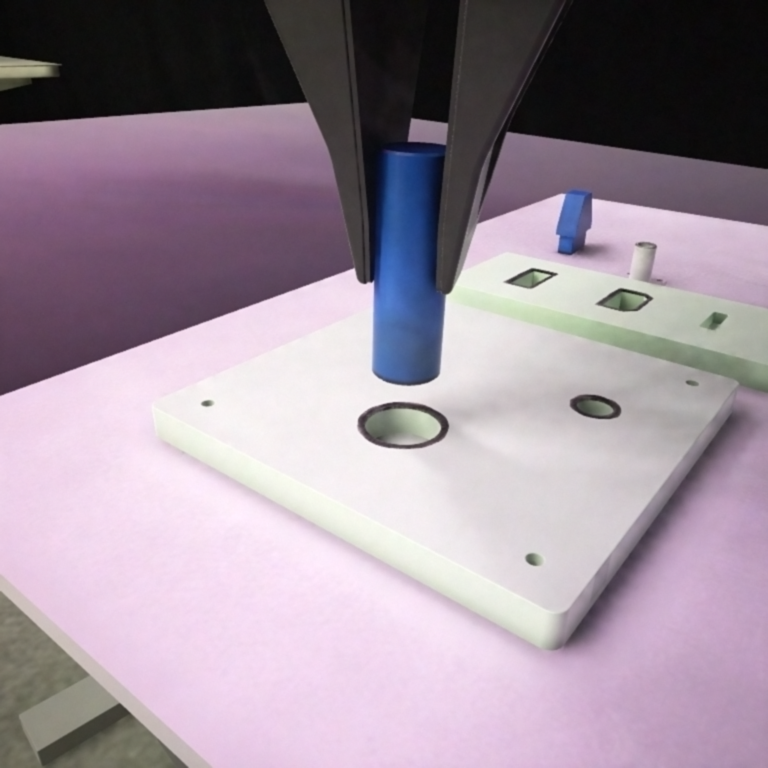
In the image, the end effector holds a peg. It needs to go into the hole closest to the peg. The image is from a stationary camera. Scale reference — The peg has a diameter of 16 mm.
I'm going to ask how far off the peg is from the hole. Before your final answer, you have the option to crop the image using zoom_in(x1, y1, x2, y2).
zoom_in(230, 50, 700, 520)
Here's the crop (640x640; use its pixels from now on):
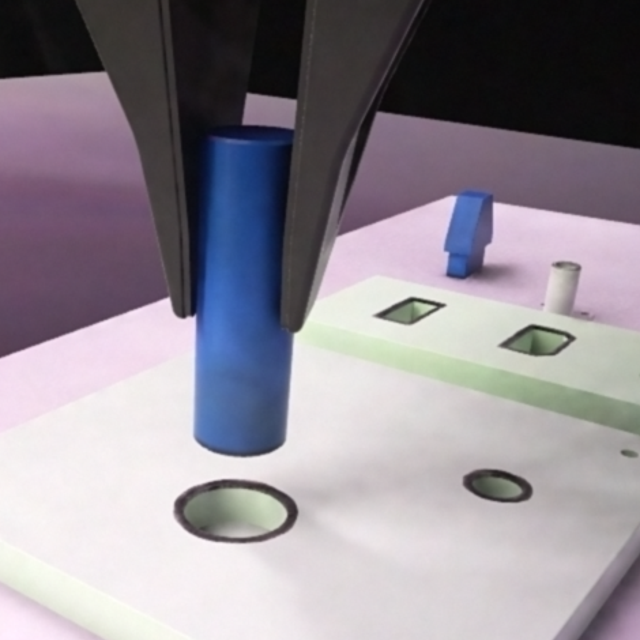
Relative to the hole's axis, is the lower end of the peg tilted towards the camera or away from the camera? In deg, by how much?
0°
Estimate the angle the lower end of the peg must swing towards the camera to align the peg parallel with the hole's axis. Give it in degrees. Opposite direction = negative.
0
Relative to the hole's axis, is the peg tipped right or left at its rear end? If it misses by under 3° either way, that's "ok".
ok
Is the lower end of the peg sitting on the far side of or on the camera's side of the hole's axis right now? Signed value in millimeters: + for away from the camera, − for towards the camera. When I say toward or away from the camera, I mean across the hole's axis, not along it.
+2.9
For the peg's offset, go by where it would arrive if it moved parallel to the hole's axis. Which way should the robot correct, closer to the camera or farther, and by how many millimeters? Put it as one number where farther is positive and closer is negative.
-2.9 mm
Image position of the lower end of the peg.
(239, 437)
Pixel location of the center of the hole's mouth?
(235, 510)
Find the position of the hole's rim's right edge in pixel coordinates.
(287, 511)
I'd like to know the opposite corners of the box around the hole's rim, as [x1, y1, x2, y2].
[183, 484, 287, 537]
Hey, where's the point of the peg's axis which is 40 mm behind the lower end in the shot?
(251, 200)
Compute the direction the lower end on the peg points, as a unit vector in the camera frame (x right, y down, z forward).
[-0.03, 0.89, 0.45]
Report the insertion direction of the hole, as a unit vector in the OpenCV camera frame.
[-0.01, 0.89, 0.46]
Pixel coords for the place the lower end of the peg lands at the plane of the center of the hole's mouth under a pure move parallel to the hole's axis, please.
(237, 501)
